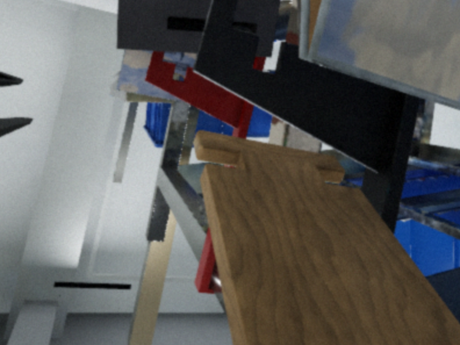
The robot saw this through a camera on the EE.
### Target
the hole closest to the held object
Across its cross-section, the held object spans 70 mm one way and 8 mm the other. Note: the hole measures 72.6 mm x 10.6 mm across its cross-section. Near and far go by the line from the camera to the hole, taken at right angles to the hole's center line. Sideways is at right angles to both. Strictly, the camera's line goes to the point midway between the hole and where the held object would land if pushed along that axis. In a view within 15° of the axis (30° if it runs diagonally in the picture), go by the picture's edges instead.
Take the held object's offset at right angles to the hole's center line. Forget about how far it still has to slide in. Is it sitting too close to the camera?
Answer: No
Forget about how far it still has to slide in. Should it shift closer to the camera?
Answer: Yes
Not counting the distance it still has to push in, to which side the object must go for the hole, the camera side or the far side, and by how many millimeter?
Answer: To the camera side, 9 mm.
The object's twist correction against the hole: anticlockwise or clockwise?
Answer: The twist correction is anticlockwise.
